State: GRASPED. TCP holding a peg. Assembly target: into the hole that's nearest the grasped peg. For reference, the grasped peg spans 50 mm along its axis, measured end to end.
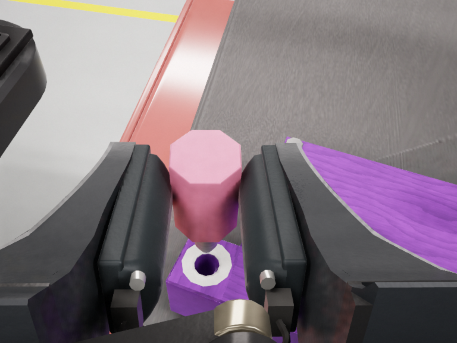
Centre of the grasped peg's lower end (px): [206, 248]
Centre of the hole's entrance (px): [206, 263]
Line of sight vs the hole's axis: 28 degrees
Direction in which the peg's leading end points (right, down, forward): [-0.03, 0.63, 0.78]
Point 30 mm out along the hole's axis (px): [206, 220]
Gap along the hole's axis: 18.4 mm
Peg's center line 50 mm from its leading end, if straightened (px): [204, 152]
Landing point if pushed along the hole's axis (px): [206, 272]

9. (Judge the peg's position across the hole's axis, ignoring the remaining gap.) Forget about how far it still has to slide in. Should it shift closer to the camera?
No

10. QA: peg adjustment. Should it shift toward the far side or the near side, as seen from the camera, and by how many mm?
Far side, 3.9 mm

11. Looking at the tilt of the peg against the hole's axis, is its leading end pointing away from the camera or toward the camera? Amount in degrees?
Away, 1 degree
